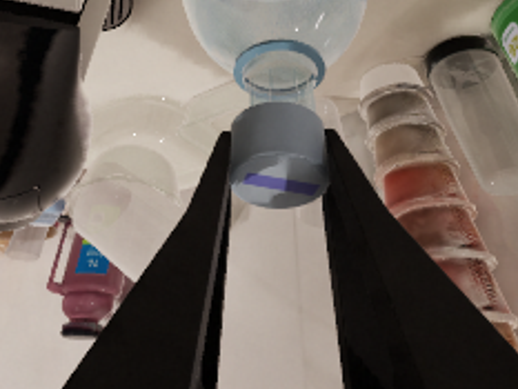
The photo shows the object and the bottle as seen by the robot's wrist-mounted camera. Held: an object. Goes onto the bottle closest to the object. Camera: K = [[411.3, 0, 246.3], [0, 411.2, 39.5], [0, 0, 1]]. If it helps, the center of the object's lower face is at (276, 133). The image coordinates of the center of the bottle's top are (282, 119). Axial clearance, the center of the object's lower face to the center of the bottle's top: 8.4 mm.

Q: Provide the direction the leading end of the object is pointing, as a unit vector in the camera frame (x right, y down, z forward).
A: [0.02, -0.64, 0.77]

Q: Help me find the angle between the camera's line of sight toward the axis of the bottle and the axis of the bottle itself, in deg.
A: 58 degrees

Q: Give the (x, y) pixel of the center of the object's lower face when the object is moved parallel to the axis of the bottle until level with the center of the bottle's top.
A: (275, 109)

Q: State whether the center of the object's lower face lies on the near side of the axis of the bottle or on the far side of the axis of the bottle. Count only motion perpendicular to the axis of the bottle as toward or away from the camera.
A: Near side

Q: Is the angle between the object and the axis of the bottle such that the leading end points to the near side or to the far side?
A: Far side

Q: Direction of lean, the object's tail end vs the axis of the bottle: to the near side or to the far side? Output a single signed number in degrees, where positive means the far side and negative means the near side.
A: -8
